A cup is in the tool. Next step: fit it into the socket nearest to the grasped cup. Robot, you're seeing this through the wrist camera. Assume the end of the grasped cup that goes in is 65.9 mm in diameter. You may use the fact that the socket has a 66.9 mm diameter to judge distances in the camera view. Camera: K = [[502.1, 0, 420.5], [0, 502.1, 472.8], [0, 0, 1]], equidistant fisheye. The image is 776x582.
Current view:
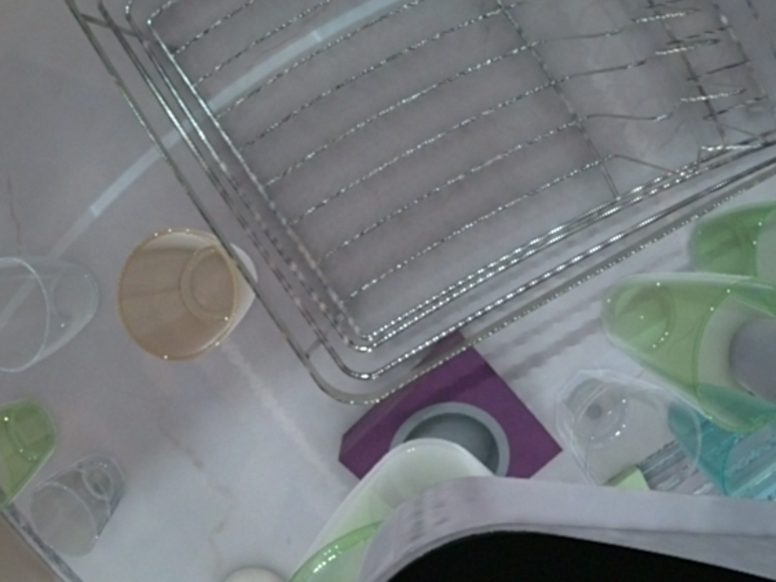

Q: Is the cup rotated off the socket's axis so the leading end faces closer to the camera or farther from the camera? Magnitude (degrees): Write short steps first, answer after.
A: If it were straight, the cup would be seen about 29° from end-on
It's seen about 18° from end-on
Its rear end leans 29 - 18 = 11° closer to the camera, so its leading end points farther from the camera
Final answer: farther, 11 degrees

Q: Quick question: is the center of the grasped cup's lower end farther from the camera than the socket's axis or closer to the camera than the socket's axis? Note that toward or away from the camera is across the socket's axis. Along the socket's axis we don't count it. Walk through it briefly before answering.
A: Leading end at (428, 497), socket at (449, 461)
Gap along the axis ≈ 81.6 mm
Pushed straight in, it lands at (417, 436)
Its miss has a component of 31.2 px closer to the camera
Scale that way ≈ 1.41 px/mm
Offset = 31.2 / 1.41 = 22.1 mm
Final answer: closer
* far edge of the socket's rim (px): (459, 503)
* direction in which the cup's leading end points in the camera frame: [0.00, -0.26, 0.96]
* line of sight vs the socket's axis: 25 degrees
